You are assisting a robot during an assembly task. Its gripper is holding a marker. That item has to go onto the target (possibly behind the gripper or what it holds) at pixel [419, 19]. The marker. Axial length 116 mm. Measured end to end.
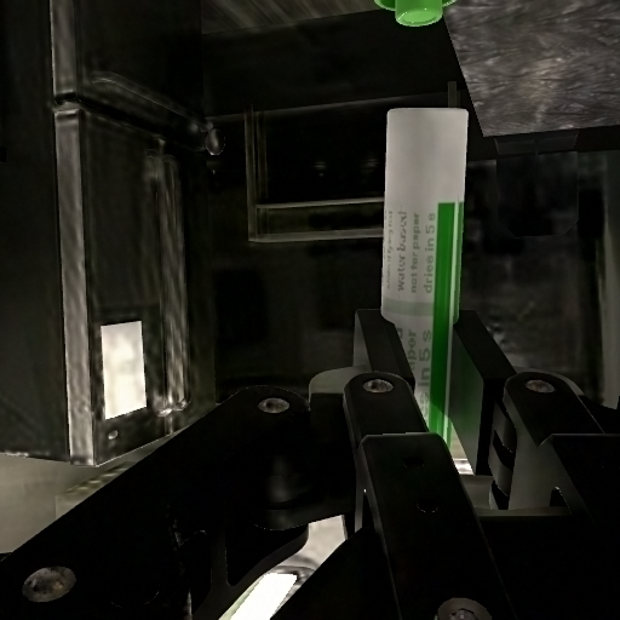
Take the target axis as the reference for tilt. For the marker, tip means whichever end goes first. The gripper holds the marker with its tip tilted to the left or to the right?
The tip is tilted to the right.
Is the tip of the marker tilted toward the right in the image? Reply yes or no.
yes
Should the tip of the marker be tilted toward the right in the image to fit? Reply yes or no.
no
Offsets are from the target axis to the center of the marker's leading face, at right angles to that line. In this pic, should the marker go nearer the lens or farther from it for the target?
Nearer
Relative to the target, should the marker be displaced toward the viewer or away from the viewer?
Toward the viewer
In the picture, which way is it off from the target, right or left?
right
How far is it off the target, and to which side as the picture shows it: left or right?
1 mm to the right
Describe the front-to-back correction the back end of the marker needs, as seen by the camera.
Leaning toward the camera
